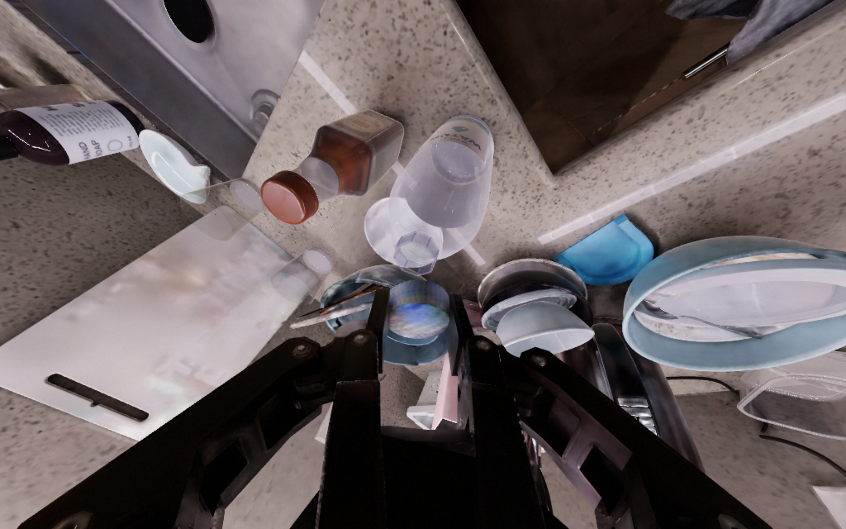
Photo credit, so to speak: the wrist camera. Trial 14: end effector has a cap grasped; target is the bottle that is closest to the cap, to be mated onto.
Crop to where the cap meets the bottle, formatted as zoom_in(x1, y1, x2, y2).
zoom_in(360, 210, 490, 340)
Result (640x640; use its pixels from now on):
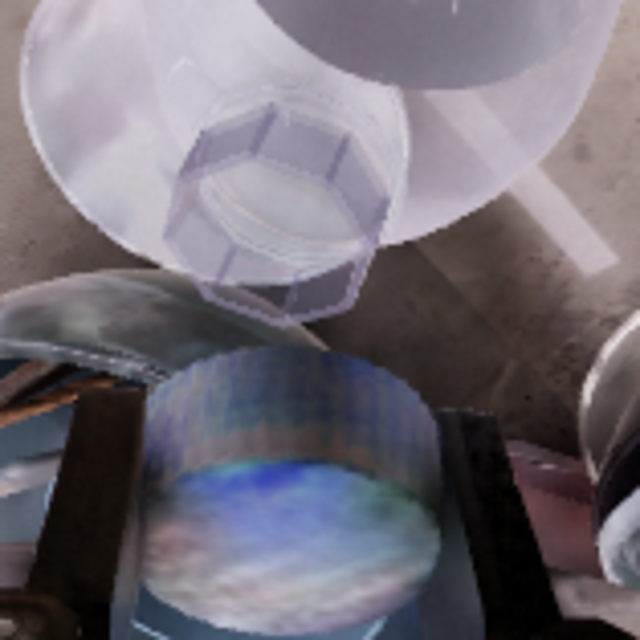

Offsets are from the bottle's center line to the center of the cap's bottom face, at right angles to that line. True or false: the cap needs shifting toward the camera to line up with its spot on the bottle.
True
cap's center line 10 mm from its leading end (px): (284, 522)
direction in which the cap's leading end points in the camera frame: [0.01, -0.69, 0.72]
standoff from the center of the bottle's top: 27 mm

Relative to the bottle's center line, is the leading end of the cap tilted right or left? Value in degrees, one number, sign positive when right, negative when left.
-14

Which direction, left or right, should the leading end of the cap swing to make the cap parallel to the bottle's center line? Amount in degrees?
right, 14 degrees

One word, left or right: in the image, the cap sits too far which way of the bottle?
right
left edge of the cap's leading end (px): (135, 417)
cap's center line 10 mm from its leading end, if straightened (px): (261, 516)
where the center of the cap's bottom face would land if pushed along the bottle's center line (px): (342, 285)
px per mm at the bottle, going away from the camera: 6.0
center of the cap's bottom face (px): (286, 445)
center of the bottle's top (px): (265, 244)
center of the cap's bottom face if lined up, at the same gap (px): (197, 398)
